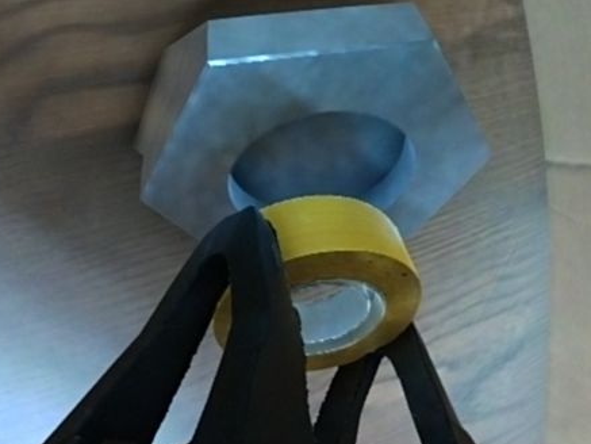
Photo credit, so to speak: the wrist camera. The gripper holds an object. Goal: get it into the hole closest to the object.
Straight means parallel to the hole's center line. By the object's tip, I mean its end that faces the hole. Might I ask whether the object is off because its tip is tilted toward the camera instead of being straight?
No

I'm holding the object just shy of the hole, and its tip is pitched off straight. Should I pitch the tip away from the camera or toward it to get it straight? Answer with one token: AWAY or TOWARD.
TOWARD

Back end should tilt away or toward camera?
away

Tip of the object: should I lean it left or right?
Right.

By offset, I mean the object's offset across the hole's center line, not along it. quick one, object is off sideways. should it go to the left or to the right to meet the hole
to the right

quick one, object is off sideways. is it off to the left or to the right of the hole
to the left

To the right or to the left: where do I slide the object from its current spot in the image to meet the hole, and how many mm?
To the right, 9.7 mm
